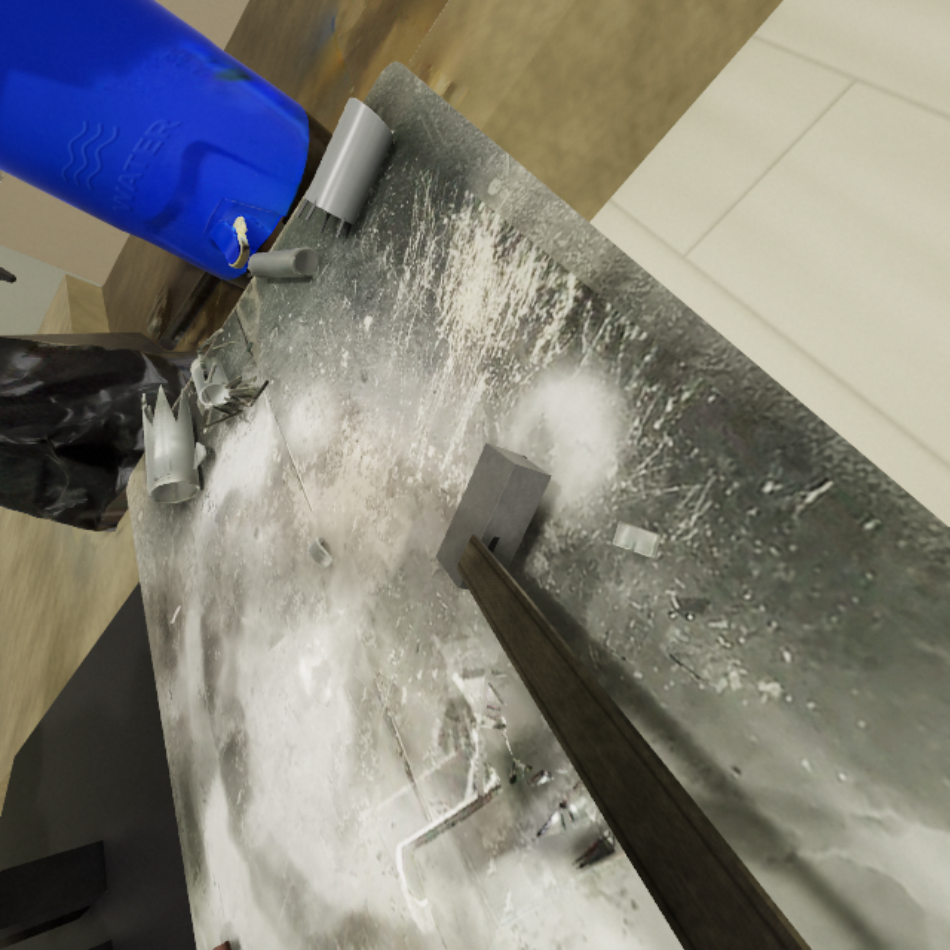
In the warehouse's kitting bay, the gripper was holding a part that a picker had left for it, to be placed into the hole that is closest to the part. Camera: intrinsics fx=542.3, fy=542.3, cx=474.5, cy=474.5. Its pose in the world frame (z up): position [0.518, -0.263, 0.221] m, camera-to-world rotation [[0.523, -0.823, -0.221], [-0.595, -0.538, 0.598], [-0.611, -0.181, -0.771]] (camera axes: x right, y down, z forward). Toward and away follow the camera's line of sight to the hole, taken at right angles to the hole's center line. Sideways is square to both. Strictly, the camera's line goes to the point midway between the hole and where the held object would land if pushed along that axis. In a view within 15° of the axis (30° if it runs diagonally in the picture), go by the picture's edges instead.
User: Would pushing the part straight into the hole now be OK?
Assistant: No. Tilt the part's rear end 3.2 degrees right, pivoting on its leading end. Move the part 6.0 mm right and 11.7 mm away from the camera. Then guide it straight in.

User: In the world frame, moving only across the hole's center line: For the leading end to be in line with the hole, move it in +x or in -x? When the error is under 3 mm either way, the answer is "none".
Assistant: none

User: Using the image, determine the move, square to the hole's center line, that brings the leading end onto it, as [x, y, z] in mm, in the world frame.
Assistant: [0.7, -4.2, -12.4]

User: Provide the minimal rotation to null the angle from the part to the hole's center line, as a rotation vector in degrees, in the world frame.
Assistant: [2, 1, 2]

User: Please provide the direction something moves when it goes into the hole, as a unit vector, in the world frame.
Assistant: [-0.10, 0.94, -0.32]

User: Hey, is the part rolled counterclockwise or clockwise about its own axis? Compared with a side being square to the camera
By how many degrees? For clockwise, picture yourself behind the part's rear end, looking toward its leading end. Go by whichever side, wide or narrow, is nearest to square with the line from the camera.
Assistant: 35.4 degrees counterclockwise

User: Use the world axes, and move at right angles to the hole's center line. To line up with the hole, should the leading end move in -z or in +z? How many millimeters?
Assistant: 12.4 mm -z

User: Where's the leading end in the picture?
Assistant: (466, 551)

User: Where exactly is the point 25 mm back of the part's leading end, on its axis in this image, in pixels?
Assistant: (488, 584)

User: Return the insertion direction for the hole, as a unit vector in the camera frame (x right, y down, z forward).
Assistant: [-0.41, -0.36, 0.83]

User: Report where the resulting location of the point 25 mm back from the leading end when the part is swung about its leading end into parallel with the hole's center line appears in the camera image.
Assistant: (491, 582)

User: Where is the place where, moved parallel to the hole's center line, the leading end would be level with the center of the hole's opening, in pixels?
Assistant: (463, 549)

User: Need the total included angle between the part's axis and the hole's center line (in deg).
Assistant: 3.3
